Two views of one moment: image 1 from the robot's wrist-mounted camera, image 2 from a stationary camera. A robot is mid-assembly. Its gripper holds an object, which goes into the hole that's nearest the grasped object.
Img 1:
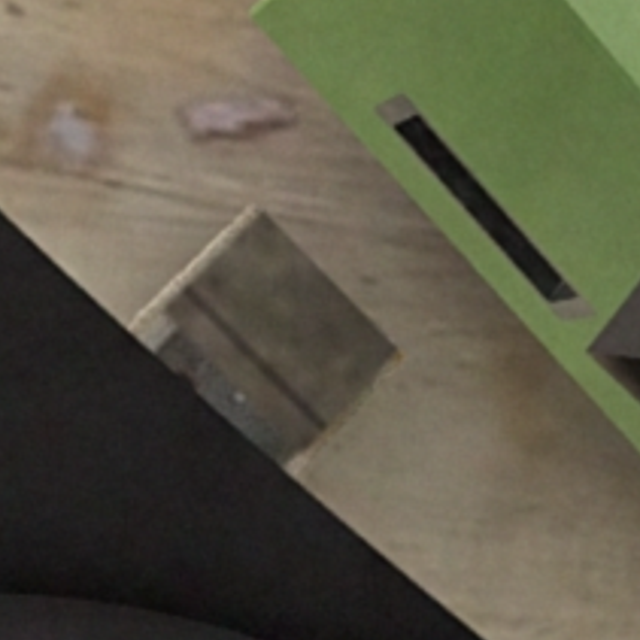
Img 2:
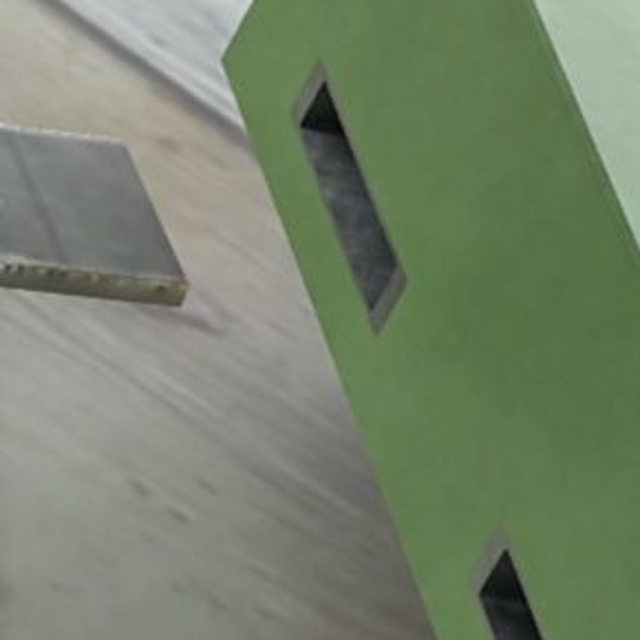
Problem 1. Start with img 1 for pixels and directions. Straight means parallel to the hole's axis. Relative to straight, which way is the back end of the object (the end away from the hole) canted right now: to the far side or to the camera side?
Far side

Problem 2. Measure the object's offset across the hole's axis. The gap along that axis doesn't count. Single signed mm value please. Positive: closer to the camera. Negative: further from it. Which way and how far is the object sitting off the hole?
-11

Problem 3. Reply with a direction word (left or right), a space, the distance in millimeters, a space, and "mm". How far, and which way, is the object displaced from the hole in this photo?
left 9 mm

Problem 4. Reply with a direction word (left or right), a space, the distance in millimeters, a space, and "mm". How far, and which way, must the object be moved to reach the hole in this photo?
right 9 mm

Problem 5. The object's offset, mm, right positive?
-9 mm
